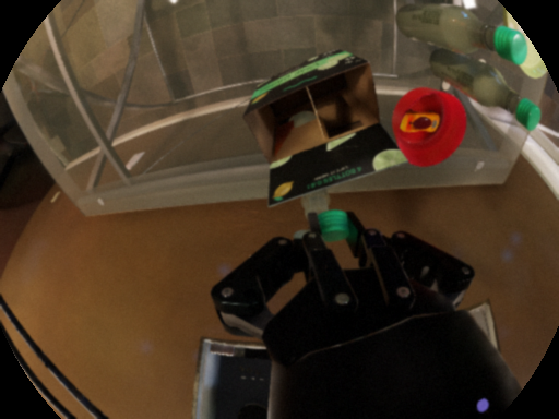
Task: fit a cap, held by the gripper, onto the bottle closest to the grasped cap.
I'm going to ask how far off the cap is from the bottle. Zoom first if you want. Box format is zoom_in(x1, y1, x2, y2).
zoom_in(270, 160, 380, 270)
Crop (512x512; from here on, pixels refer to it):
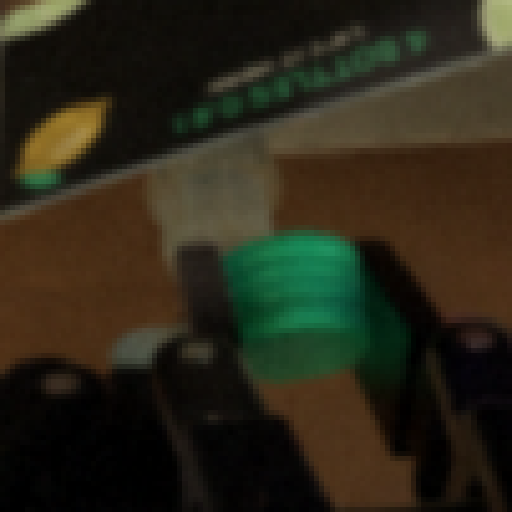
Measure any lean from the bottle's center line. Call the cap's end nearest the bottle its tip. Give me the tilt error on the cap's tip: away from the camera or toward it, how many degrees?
Toward the camera, 12°
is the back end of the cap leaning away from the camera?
yes
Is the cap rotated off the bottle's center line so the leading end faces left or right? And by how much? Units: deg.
right, 1°
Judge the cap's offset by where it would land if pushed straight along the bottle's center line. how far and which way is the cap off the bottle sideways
11.0 mm right
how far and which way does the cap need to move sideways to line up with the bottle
11.0 mm left
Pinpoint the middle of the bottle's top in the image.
(221, 258)
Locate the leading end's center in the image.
(286, 265)
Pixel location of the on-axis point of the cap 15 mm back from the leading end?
(296, 347)
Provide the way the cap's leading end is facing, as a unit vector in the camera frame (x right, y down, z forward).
[0.00, -0.88, 0.48]
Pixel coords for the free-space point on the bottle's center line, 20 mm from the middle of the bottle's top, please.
(231, 354)
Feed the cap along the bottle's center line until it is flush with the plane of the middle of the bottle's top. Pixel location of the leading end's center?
(283, 247)
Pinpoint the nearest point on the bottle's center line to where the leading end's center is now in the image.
(223, 276)
